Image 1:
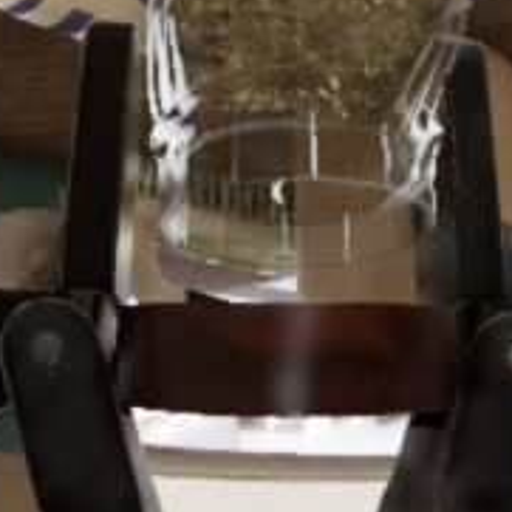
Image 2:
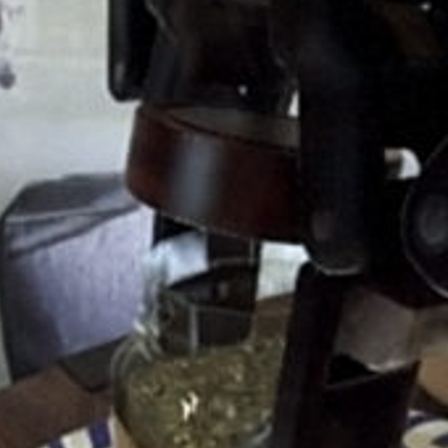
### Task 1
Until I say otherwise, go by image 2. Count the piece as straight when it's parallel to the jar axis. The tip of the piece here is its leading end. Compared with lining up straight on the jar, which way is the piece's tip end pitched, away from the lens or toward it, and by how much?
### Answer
Toward the lens, 5°
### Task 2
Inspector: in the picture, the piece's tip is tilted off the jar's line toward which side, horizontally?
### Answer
Left
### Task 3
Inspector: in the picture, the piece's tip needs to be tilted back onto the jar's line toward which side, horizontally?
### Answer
Right
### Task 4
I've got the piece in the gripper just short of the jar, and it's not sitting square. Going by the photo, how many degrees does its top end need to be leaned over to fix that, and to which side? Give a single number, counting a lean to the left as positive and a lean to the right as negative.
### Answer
9°
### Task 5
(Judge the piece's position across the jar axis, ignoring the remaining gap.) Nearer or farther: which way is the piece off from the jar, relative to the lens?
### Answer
Nearer
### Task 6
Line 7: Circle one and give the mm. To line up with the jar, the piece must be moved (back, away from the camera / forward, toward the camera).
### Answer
Back, away from the camera, 1.8 mm
